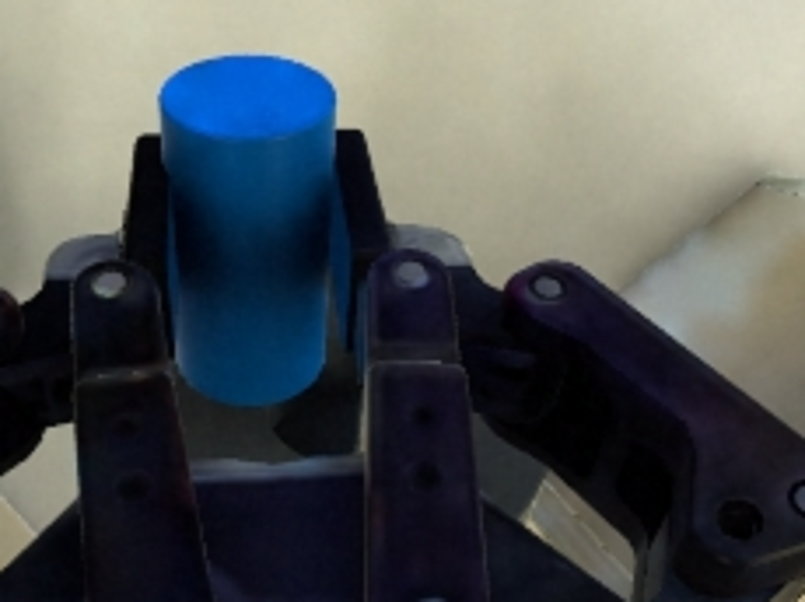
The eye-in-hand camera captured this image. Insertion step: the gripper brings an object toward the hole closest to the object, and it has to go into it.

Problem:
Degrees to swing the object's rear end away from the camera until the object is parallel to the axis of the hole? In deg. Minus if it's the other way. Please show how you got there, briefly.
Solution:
If it were straight, the object would be seen about 40° from end-on
It's seen about 45° from end-on
Its rear end leans 45 - 40 = 5° away from the camera, so its leading end points towards the camera
Final answer: -5

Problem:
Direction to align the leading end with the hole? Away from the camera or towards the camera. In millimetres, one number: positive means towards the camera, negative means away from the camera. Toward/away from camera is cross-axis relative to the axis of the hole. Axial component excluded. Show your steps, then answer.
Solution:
Leading end at (250, 354), hole at (347, 399)
Gap along the axis ≈ 16.5 mm
Pushed straight in, it lands at (252, 402)
Its miss has a component of 5.6 px towards the camera
Scale that way ≈ 3.69 px/mm
Offset = 5.6 / 3.69 = 1.5 mm
Final answer: -1.5

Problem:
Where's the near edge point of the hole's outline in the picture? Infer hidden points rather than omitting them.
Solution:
(348, 467)

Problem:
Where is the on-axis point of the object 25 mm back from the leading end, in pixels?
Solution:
(249, 258)

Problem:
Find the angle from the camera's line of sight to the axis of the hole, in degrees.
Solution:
37

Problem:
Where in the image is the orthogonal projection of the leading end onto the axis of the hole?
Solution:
(351, 351)
